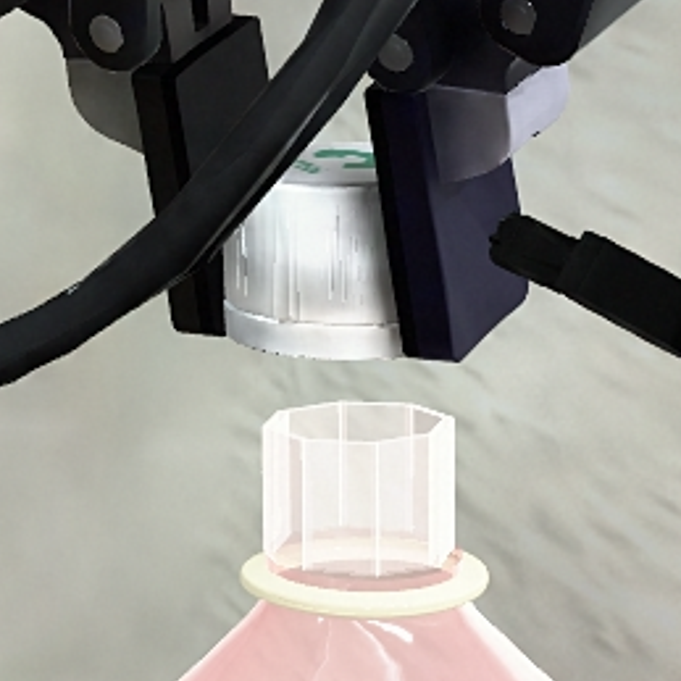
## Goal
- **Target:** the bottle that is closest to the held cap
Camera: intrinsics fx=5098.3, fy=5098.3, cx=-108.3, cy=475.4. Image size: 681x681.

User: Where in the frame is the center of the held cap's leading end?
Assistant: [347, 337]
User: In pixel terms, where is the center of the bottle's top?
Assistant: [357, 421]
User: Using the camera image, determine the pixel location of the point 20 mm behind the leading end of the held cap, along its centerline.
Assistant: [344, 185]
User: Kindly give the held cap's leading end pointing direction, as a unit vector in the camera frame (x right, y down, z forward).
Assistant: [0.04, 0.97, 0.24]
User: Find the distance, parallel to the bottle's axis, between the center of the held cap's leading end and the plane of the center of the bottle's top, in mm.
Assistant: 12.3 mm
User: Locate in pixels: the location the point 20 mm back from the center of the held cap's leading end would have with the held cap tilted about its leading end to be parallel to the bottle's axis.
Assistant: [345, 185]
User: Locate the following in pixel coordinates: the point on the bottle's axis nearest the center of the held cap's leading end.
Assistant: [356, 330]
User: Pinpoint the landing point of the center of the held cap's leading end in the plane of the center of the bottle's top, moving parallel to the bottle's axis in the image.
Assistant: [348, 428]
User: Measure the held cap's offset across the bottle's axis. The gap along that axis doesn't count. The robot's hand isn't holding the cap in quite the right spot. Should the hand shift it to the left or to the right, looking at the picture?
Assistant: It should shift it to the right.
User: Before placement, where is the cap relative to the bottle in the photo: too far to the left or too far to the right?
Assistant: It's too far to the left.
